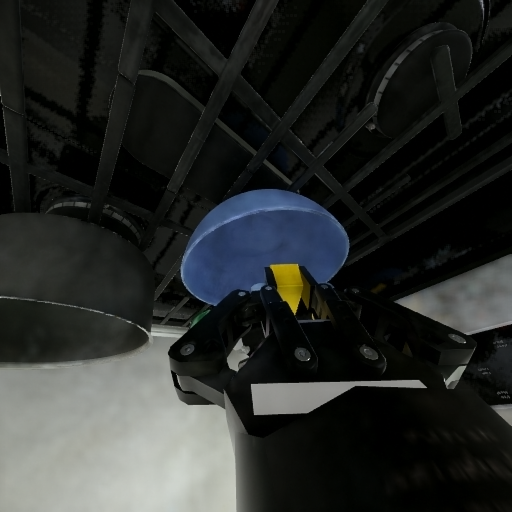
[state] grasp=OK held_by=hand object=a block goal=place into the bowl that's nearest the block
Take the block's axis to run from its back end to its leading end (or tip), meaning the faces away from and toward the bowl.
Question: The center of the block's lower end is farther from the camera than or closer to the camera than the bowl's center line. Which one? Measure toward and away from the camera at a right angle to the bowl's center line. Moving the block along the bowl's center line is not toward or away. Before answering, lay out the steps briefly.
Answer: Leading end at (279, 289), bowl at (267, 274)
Gap along the axis ≈ 13.0 mm
Pushed straight in, it lands at (276, 279)
Its miss has a component of 7.3 px farther from the camera
Scale that way ≈ 0.48 px/mm
Offset = 7.3 / 0.48 = 15.2 mm
So: farther
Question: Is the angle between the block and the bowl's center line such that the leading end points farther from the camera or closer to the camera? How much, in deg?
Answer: 8° farther
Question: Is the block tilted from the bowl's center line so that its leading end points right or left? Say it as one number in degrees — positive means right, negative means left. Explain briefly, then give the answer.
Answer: Leading end at (279, 289)
10 mm back along its center line: (280, 297)
If it were straight, that would be at (281, 298)
The difference has a component of 0.5 px left
At about 0.97 px/mm, that's 0.5 / 0.97 = 0.5 mm
Its back end leans asin(0.5 / 10) = 3° that way, so its leading end points right
So: 3
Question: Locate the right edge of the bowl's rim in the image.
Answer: (345, 256)
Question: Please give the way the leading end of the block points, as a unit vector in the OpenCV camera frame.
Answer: [-0.06, -0.69, 0.72]
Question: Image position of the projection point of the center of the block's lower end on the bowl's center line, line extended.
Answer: (269, 285)
